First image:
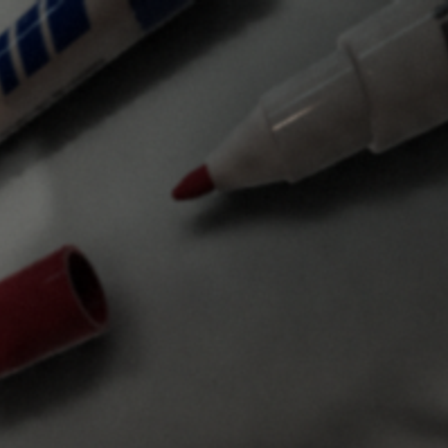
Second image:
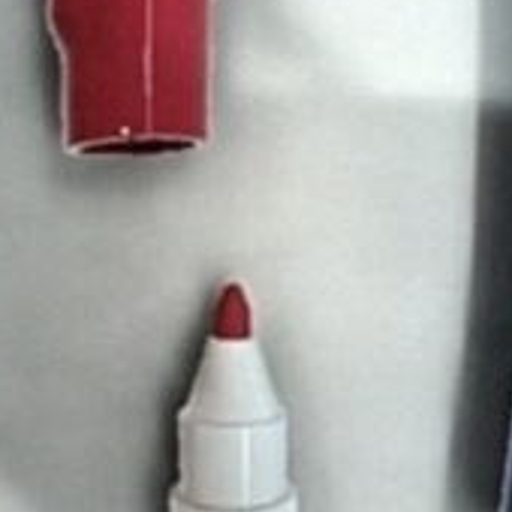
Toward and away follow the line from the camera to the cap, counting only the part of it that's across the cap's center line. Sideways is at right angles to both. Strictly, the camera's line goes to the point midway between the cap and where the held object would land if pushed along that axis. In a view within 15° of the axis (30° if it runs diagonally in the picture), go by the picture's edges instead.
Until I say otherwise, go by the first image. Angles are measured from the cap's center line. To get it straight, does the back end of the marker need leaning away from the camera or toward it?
Away from the camera
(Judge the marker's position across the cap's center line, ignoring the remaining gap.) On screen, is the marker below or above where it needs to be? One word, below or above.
above
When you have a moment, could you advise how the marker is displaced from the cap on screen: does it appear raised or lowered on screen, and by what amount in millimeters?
Raised, 6 mm
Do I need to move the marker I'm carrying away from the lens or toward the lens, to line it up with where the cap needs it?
I need to move it toward the lens.
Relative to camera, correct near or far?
Near
